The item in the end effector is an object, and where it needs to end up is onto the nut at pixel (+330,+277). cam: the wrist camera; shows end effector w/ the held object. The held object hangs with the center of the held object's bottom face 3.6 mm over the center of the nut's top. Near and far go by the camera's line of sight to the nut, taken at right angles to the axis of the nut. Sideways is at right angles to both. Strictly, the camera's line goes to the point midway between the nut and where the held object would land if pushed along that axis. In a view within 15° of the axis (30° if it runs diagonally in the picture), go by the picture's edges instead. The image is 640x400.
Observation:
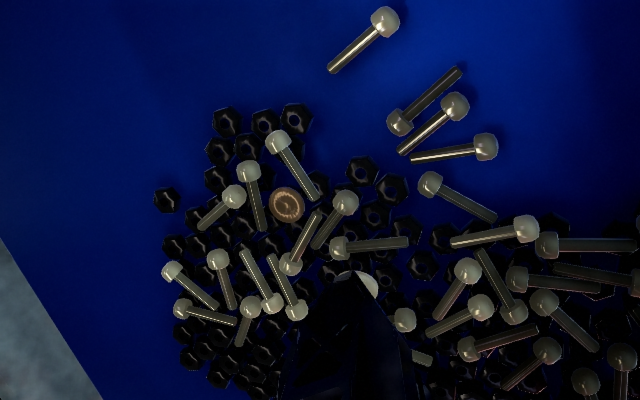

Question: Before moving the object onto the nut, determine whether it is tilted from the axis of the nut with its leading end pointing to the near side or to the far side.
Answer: Near side
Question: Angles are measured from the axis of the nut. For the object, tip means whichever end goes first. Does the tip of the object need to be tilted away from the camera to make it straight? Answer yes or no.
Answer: yes
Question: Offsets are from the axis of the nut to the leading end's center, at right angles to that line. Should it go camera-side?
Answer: No.
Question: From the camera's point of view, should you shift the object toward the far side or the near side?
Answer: The far side
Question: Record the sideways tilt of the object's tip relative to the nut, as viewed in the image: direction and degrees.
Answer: Left, 13°
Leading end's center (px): (356, 285)
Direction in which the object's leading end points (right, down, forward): [0.19, -0.64, 0.74]
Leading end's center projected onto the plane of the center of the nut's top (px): (360, 278)
